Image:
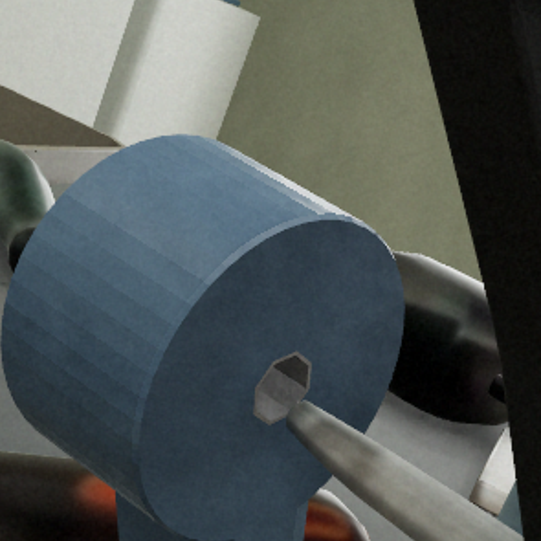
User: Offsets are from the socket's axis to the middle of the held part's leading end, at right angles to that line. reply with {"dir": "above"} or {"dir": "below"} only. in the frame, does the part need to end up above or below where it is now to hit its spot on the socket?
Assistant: {"dir": "above"}
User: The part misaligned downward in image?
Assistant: Yes
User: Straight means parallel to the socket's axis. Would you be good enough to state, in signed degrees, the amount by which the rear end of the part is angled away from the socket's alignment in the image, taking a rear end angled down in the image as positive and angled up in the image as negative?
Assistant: +3°
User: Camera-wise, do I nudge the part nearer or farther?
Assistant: farther
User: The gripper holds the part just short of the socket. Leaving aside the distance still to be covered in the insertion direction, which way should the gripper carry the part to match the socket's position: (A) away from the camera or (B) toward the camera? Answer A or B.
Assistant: A
